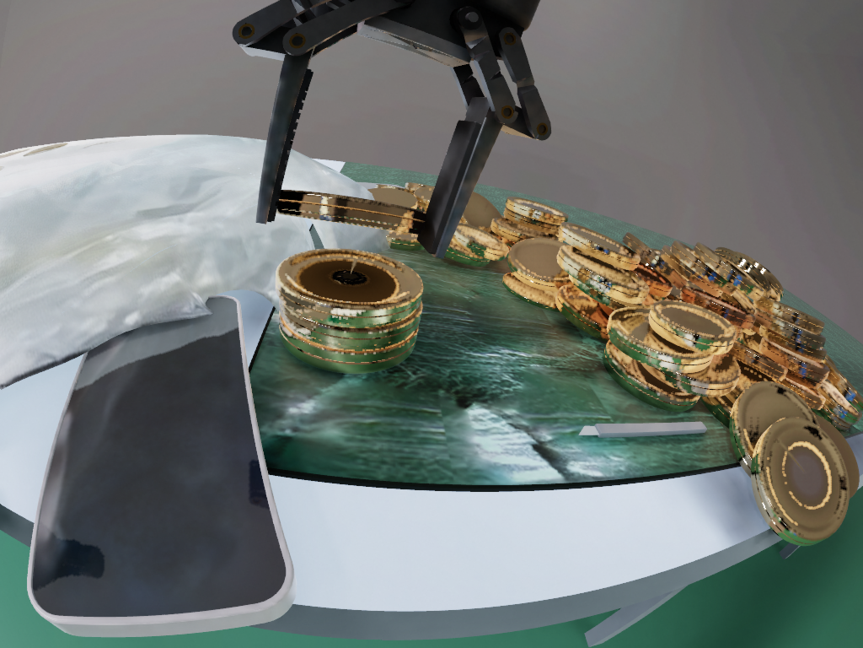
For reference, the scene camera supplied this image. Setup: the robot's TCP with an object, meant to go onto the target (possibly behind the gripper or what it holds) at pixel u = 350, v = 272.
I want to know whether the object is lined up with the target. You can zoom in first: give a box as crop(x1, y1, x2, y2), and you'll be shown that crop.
crop(230, 120, 500, 390)
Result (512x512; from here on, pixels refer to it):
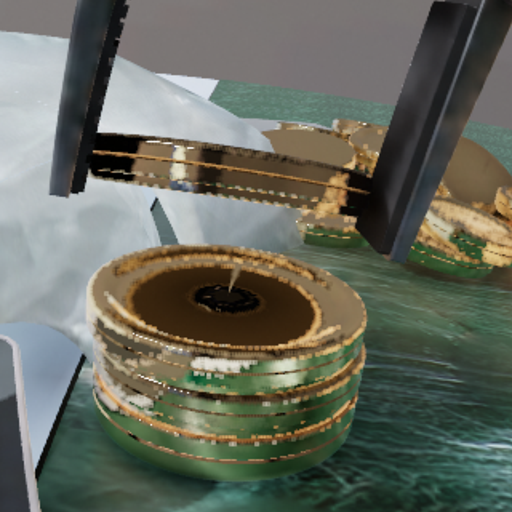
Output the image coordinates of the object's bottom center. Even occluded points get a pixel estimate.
[224, 194]
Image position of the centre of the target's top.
[228, 288]
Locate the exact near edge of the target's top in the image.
[223, 353]
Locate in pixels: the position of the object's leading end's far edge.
[224, 192]
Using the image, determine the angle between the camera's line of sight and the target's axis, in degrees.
68 degrees
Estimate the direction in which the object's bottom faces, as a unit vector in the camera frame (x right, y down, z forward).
[-0.18, 0.95, 0.24]
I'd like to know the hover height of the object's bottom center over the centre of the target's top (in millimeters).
23.3 mm
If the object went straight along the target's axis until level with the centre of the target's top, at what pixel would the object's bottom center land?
[214, 278]
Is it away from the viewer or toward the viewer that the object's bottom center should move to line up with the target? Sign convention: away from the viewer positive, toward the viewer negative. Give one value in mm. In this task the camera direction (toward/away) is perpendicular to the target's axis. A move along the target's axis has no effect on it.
-6.2
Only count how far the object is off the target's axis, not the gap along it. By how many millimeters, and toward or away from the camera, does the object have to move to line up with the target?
6.2 mm toward the camera.
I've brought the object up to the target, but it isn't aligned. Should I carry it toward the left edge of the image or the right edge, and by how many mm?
The right edge, 4.0 mm
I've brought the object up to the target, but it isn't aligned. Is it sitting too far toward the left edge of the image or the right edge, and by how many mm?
The left edge, 4.0 mm
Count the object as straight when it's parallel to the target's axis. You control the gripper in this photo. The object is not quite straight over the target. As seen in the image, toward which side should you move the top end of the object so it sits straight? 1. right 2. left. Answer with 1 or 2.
2
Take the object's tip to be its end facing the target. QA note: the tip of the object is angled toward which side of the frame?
Left
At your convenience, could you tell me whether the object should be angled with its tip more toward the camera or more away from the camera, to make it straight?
Away
